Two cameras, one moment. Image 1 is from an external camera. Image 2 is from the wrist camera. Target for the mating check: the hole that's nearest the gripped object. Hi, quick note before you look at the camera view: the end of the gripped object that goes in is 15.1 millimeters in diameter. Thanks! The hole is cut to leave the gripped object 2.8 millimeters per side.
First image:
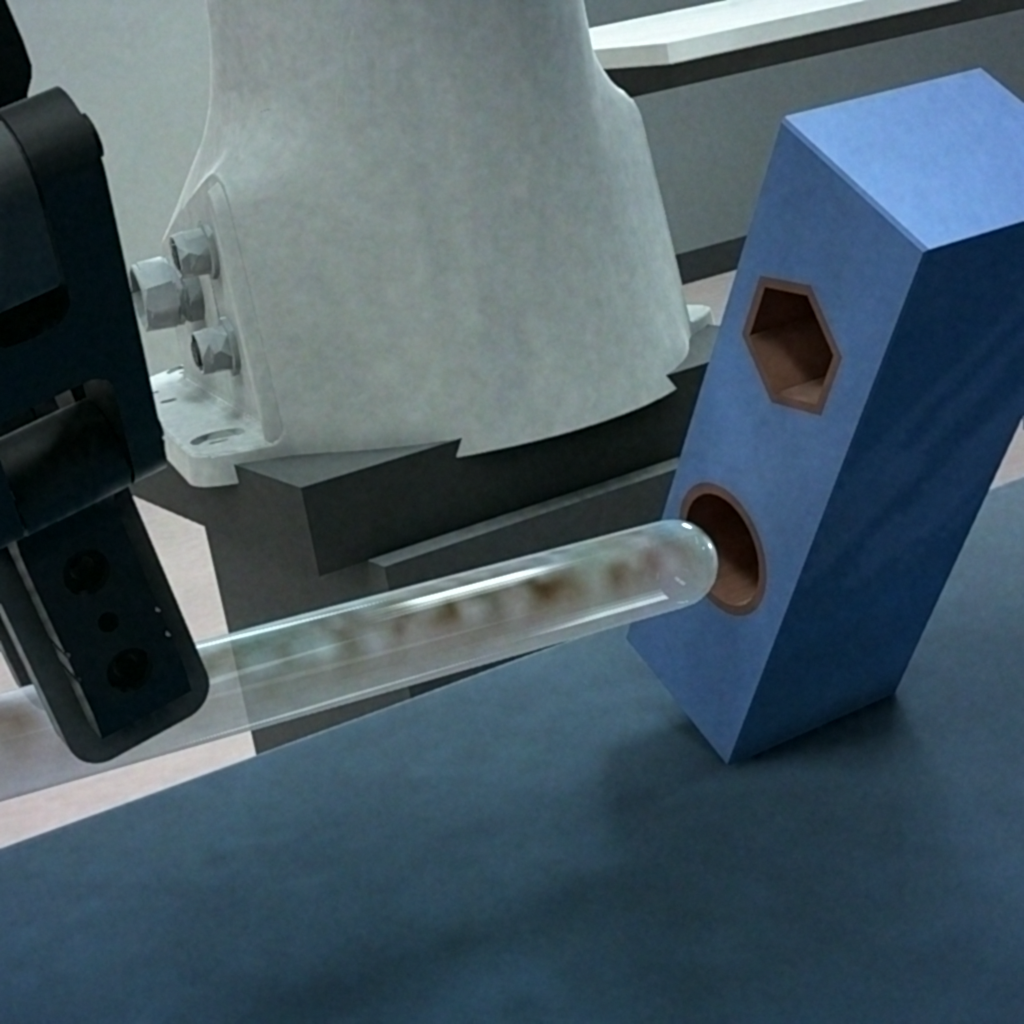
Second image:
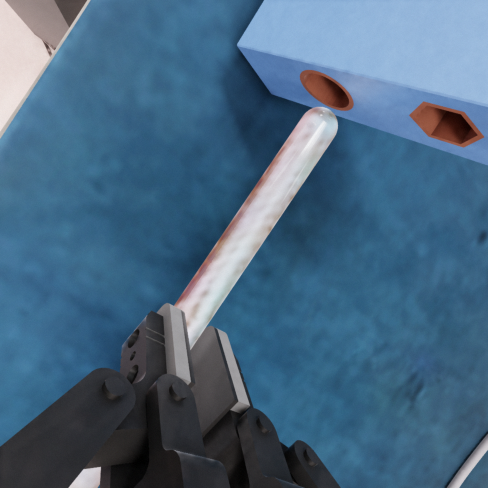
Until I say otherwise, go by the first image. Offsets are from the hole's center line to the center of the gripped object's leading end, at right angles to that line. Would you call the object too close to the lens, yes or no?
Yes
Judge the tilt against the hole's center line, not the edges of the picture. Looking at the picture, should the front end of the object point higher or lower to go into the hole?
higher
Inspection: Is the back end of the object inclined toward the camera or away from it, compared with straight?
The back end is inclined 2° away from the camera.
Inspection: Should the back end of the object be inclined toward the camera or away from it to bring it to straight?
The back end should be inclined 2° toward the camera.
